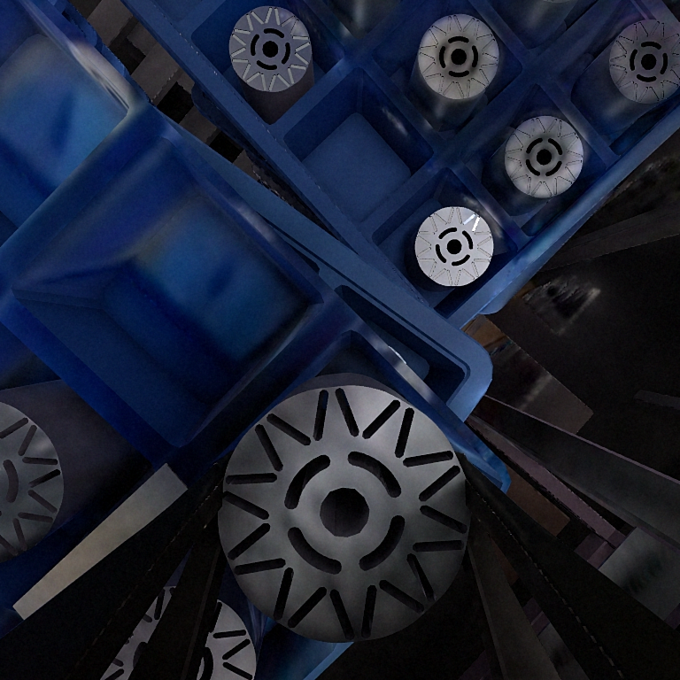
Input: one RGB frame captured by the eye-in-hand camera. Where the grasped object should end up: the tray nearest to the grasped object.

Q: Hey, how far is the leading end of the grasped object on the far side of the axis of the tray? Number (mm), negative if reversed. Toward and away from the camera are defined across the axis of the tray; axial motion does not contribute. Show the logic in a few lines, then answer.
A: Leading end at [342, 456], tray at [355, 478]
Gap along the axis ≈ 7.0 mm
Pushed straight in, it lands at [342, 448]
Its miss has a component of 30.7 px closer to the camera
Scale that way ≈ 2.05 px/mm
Offset = 30.7 / 2.05 = 15.0 mm
So: -15.0

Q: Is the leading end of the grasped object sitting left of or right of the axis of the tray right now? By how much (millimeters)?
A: 5.0 mm left

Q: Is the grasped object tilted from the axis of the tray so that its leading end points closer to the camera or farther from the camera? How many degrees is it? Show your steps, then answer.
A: If it were straight, the grasped object would be seen about 26° from end-on
It's seen about 22° from end-on
Its back end leans 26 - 22 = 4° closer to the camera, so its leading end points farther from the camera
So: 4 degrees farther

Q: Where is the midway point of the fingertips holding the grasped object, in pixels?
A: [344, 463]

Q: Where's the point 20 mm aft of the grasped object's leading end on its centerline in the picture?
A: [343, 478]

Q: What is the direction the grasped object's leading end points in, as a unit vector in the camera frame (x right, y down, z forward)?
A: [0.00, 0.03, 1.00]

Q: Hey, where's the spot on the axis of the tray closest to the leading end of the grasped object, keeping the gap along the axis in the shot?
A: [357, 487]

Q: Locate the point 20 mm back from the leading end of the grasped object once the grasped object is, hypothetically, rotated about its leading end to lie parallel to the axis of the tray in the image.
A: [344, 482]

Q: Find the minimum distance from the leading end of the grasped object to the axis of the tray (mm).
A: 15.8
